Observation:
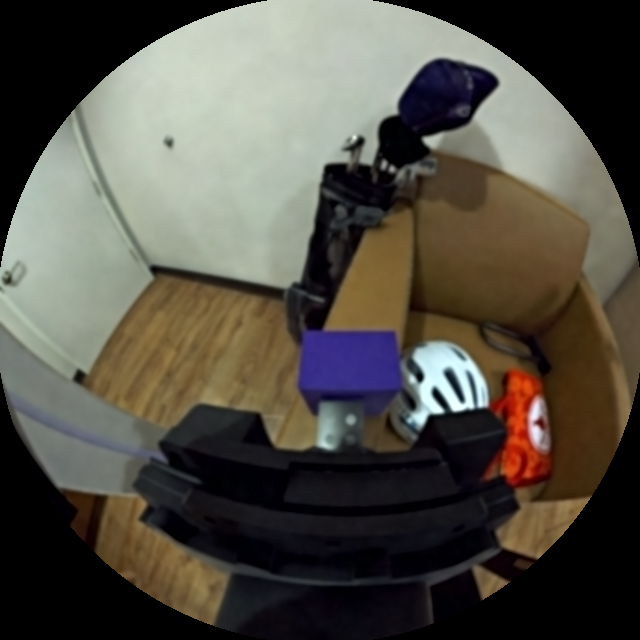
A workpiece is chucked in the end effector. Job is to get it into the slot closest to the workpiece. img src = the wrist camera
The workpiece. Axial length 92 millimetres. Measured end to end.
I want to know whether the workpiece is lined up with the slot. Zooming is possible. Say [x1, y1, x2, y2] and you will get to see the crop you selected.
[300, 360, 400, 460]
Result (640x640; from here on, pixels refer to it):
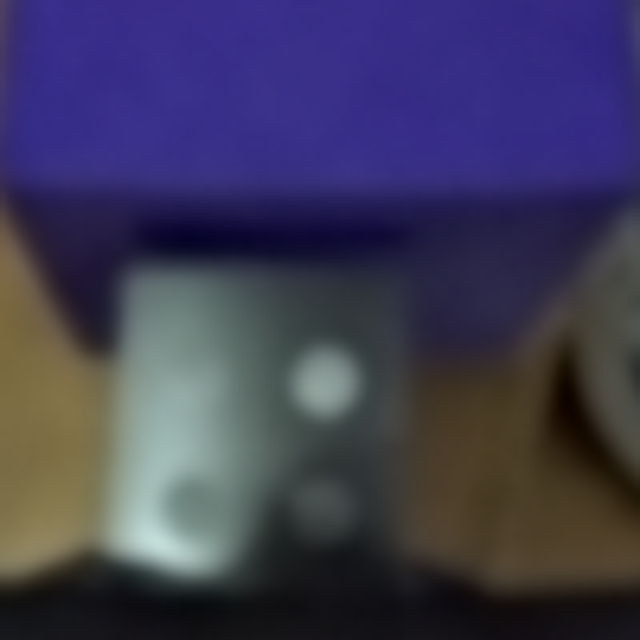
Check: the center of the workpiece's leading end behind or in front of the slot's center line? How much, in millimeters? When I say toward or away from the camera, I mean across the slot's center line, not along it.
Unclear from this view: probably between 1.0 mm behind and 12.0 mm behind. A closer look or another angle would help.
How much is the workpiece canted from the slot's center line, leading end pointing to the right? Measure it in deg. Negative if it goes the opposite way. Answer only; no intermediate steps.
0
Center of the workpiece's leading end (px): (265, 272)
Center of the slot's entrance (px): (273, 235)
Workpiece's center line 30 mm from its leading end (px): (256, 524)
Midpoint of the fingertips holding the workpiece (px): (241, 583)
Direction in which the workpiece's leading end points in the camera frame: [0.06, -0.80, 0.59]
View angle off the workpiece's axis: 75 degrees
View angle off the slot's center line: 74 degrees
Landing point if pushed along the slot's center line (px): (265, 244)
